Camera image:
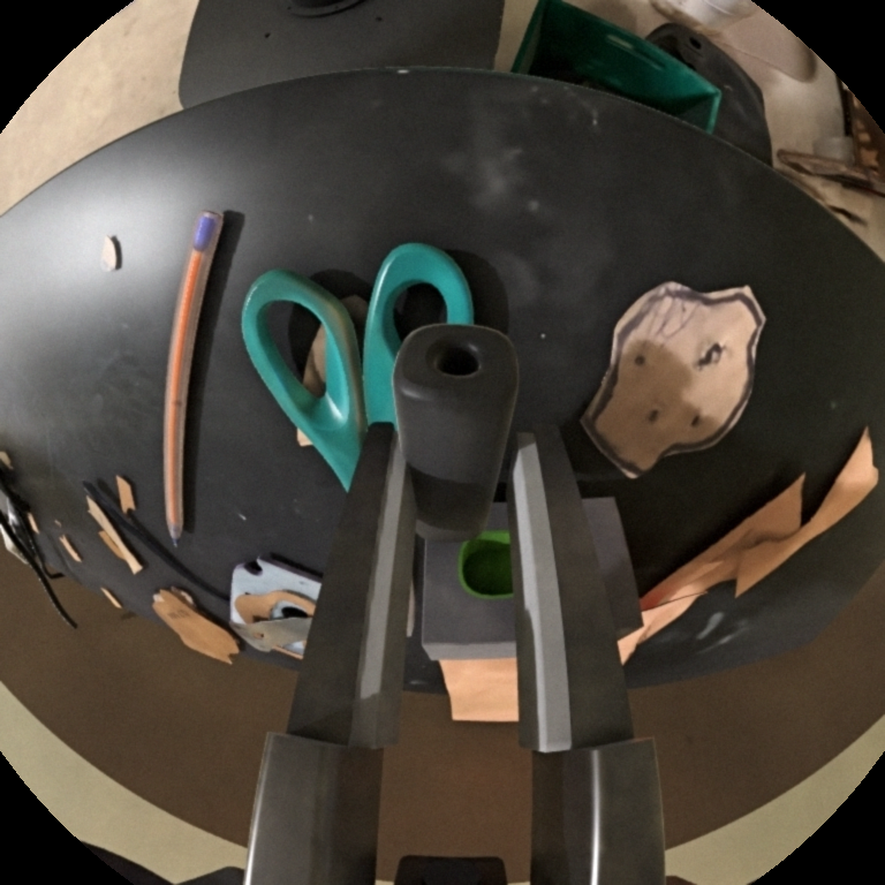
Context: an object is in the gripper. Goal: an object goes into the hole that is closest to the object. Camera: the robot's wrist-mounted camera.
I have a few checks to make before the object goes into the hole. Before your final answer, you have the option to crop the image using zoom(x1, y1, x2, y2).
zoom(230, 280, 730, 780)
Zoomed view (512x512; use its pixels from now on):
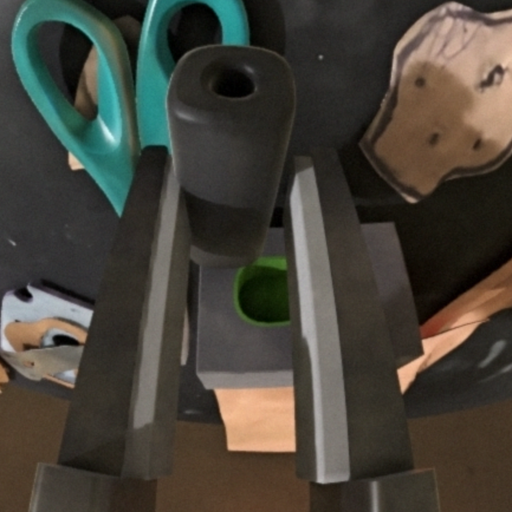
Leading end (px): (225, 236)
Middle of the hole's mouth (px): (275, 289)
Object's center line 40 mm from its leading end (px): (233, 122)
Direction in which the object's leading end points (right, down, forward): [-0.02, 0.57, 0.82]
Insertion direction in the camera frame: [0.05, 0.65, 0.76]
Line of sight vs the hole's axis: 23 degrees
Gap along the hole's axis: 16.9 mm
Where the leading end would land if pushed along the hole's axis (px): (227, 267)
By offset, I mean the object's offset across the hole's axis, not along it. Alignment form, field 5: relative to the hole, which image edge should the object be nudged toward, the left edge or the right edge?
Right edge
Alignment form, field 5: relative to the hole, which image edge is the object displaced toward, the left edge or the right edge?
Left edge
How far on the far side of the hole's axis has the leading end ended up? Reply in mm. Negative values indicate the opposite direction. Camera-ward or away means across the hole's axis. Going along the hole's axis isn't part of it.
5.9
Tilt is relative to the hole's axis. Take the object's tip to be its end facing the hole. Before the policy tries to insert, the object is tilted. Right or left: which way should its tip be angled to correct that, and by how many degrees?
Right, 4 degrees
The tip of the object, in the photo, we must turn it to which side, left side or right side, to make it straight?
right
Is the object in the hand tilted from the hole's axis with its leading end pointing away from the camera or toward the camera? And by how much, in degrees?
Away, 5 degrees
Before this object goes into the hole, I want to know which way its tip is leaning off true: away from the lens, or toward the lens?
Away from the lens
